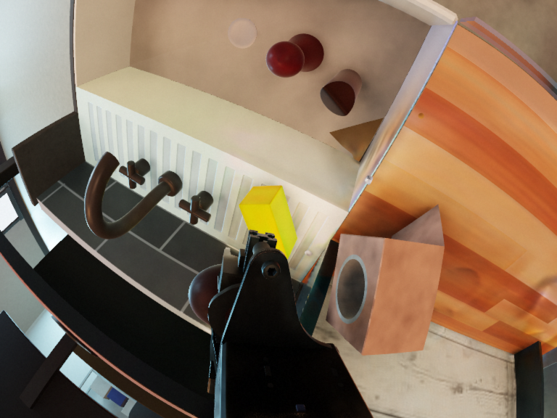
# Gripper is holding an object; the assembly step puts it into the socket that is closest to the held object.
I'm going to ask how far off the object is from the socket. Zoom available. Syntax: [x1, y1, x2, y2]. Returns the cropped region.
[130, 88, 460, 418]
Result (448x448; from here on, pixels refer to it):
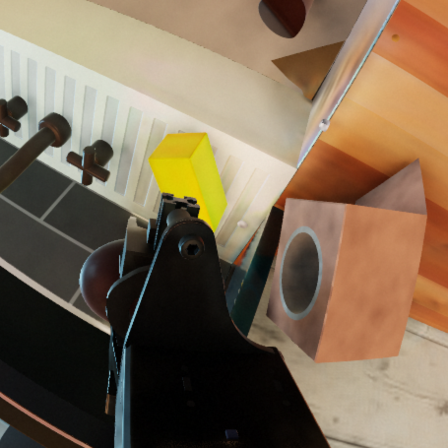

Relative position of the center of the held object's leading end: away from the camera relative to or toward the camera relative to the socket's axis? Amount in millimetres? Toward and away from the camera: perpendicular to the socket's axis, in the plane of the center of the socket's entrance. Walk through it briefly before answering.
Leading end at (223, 286), socket at (298, 273)
Gap along the axis ≈ 39.4 mm
Pushed straight in, it lands at (304, 292)
Its miss has a component of 7.4 px toward the camera
Scale that way ≈ 0.93 px/mm
Offset = 7.4 / 0.93 = 8.0 mm
=> 8.0 mm toward

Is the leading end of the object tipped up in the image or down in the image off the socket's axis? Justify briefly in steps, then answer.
Leading end at (223, 286)
50 mm back along its center line: (107, 281)
If it were straight, that would be at (108, 272)
The difference has a component of 8.9 px down in the image
At about 2.34 px/mm, that's 8.9 / 2.34 = 3.8 mm
Its back end leans asin(3.8 / 50) = 4° that way, so its leading end points up in the image
=> up

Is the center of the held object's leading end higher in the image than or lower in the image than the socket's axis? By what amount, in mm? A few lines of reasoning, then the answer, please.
Leading end at (223, 286), socket at (298, 273)
Gap along the axis ≈ 39.4 mm
Pushed straight in, it lands at (304, 292)
Its miss has a component of 18.9 px down in the image
Scale that way ≈ 2.06 px/mm
Offset = 18.9 / 2.06 = 9.2 mm
=> 9.2 mm lower
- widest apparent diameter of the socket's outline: 82 px
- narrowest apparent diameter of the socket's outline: 36 px
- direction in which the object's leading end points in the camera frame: [0.98, 0.09, 0.18]
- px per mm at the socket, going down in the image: 2.0
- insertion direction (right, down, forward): [0.97, 0.16, 0.17]
